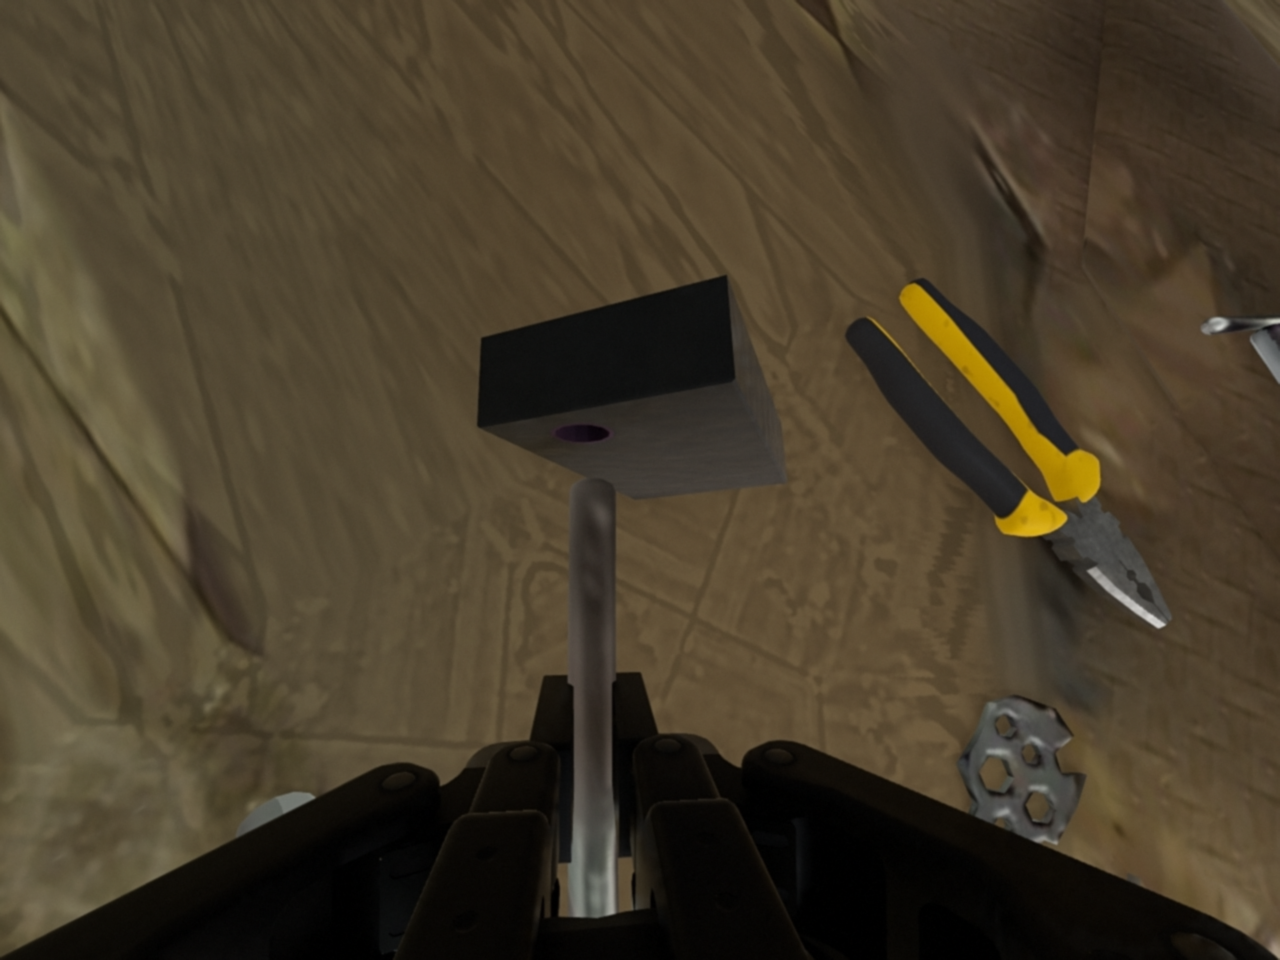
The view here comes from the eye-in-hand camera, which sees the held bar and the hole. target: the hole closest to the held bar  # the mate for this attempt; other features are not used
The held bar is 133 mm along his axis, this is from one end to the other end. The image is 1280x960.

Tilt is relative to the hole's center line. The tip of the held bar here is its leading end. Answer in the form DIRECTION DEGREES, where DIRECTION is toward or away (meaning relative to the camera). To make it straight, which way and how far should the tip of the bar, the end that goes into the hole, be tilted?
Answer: away 7
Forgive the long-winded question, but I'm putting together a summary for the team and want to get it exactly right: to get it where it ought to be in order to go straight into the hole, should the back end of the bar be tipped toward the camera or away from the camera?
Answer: Toward
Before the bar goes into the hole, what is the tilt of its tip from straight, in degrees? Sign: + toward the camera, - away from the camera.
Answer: +7°
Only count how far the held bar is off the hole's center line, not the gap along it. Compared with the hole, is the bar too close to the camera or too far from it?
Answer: Too far
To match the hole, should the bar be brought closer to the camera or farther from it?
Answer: Closer
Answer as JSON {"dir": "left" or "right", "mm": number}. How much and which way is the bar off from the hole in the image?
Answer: {"dir": "right", "mm": 2.4}
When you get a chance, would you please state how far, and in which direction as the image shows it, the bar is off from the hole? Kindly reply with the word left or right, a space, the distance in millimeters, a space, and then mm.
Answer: right 2.4 mm
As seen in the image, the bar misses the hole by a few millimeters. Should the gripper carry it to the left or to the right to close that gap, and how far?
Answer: To the left, 2.4 mm
